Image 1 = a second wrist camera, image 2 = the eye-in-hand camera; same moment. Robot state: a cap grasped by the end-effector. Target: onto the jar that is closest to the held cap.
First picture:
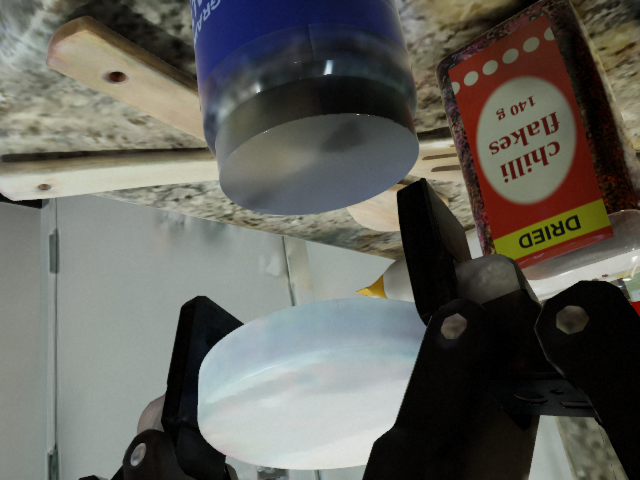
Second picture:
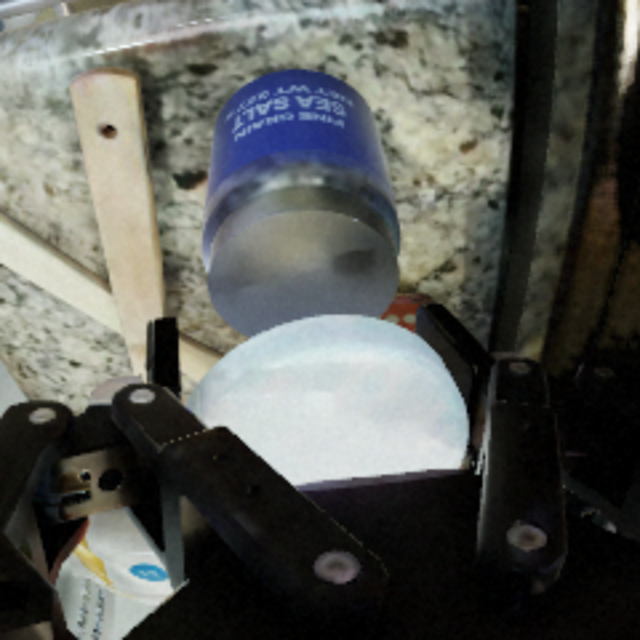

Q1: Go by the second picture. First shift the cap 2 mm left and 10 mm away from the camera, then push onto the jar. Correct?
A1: Not yet. Tilt the cap's back end 9 deg left and 17 deg away from the camera, pivoting on its leading end. Then make that move, and push it straight on.
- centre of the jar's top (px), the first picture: (320, 173)
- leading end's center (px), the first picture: (339, 374)
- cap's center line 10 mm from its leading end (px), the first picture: (343, 414)
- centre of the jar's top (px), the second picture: (304, 287)
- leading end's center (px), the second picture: (319, 437)
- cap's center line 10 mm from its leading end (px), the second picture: (327, 467)
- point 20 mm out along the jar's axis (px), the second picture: (307, 338)
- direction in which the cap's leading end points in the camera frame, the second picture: [-0.03, -0.40, 0.92]
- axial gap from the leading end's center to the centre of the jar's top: 58 mm
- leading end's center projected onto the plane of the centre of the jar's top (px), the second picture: (307, 264)
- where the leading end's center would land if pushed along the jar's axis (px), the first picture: (302, 162)
